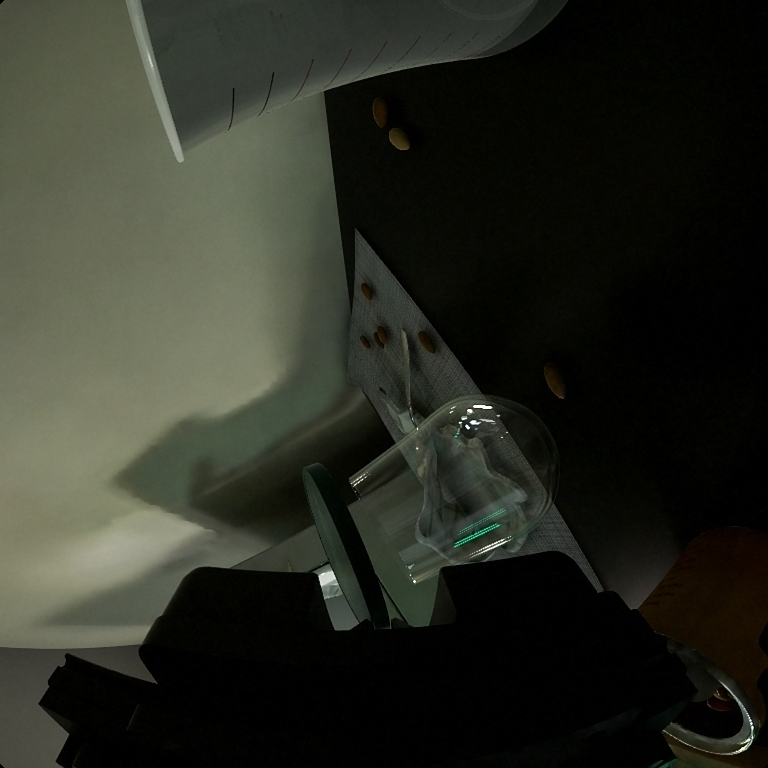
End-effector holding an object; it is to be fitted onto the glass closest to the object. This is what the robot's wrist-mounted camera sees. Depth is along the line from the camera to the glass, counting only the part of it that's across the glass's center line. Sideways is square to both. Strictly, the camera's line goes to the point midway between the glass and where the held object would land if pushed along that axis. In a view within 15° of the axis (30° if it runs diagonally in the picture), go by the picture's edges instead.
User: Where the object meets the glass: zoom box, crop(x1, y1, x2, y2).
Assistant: crop(170, 400, 470, 700)
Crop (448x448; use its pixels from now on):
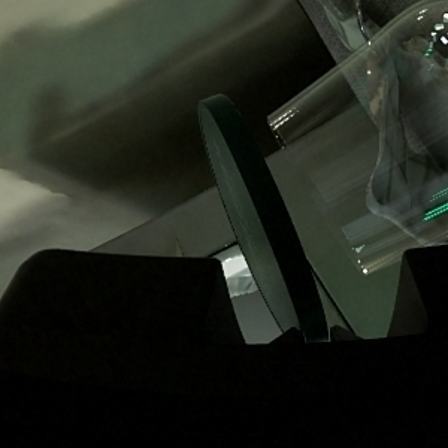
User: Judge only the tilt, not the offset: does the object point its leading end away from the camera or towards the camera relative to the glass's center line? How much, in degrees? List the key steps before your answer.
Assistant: If it were straight, the object would be seen about 93° from end-on
It's seen about 82° from end-on
Its back end leans 93 - 82 = 11° towards the camera, so its leading end points away from the camera
Answer: 11° away
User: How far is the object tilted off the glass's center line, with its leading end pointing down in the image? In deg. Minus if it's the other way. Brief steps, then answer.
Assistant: Leading end at (266,224)
10 mm back along its center line: (236,235)
If it were straight, that would be at (238,239)
The difference has a component of 4.8 px up in the image
At about 3.19 px/mm, that's 4.8 / 3.19 = 1.5 mm
Its back end leans asin(1.5 / 10) = 9° that way, so its leading end points down in the image
Answer: +9
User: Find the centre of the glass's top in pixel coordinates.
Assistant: (313,197)
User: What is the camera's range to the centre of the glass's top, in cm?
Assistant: 20.9 cm
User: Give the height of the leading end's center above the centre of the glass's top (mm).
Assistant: 18.6
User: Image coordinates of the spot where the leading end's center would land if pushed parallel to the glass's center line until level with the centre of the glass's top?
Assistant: (317,195)
